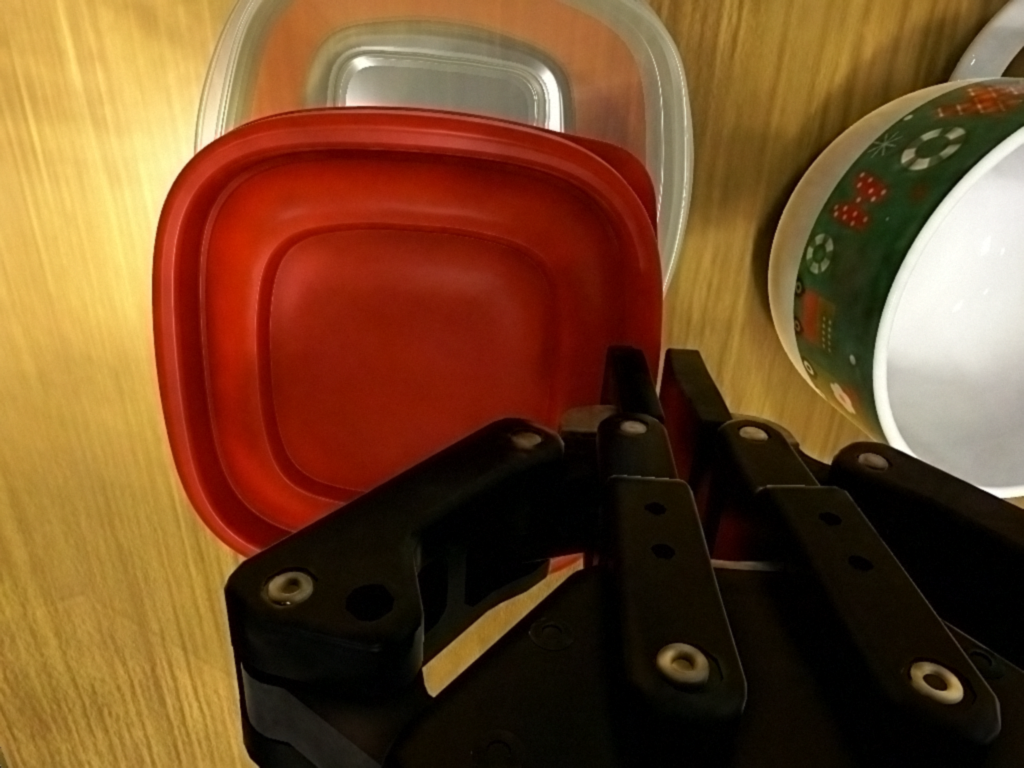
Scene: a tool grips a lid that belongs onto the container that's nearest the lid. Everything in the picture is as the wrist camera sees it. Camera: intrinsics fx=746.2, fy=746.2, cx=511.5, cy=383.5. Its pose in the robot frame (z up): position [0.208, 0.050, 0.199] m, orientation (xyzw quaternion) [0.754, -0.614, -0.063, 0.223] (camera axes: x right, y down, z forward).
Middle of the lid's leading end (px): (421, 358)
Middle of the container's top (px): (462, 220)
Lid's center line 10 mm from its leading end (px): (417, 373)
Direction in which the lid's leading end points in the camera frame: [-0.02, -0.37, 0.93]
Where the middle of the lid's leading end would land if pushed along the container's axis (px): (418, 342)
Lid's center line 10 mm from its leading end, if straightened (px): (424, 374)
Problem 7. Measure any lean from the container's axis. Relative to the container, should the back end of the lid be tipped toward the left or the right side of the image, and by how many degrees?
Toward the right side, 8 degrees
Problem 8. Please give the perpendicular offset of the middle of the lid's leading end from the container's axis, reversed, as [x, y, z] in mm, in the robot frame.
[32.1, -4.3, 0.0]
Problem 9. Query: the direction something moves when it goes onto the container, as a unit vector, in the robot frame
[0.00, 0.00, -1.00]
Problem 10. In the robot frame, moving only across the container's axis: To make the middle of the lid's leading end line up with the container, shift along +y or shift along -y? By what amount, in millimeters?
4.3 mm -y
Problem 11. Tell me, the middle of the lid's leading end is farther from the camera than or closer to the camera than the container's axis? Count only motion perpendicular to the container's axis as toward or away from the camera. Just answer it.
Farther
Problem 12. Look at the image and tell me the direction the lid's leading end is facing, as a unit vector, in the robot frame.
[-0.02, -0.17, -0.99]
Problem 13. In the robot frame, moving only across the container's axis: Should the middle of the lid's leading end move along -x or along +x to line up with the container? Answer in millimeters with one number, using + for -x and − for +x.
-32.1
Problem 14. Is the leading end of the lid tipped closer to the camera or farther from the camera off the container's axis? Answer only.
Farther
